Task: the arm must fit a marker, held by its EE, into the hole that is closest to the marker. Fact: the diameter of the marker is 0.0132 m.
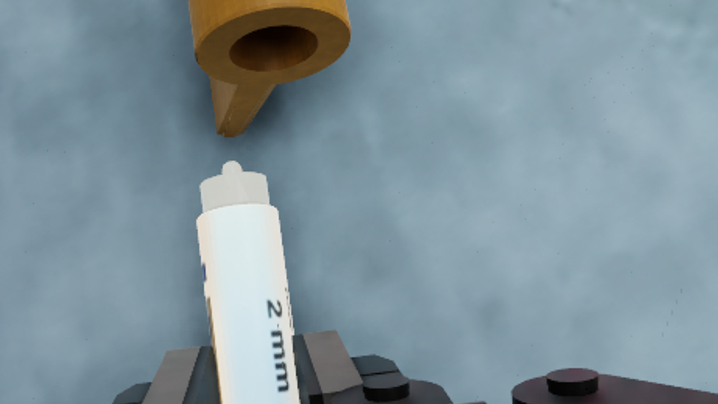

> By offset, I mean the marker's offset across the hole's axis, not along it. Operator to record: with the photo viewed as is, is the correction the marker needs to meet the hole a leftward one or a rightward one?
Rightward
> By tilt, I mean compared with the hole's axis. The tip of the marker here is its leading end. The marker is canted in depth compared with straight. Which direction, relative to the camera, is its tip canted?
Toward the camera
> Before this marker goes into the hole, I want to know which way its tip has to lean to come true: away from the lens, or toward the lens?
Away from the lens
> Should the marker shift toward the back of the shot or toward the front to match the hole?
Toward the front
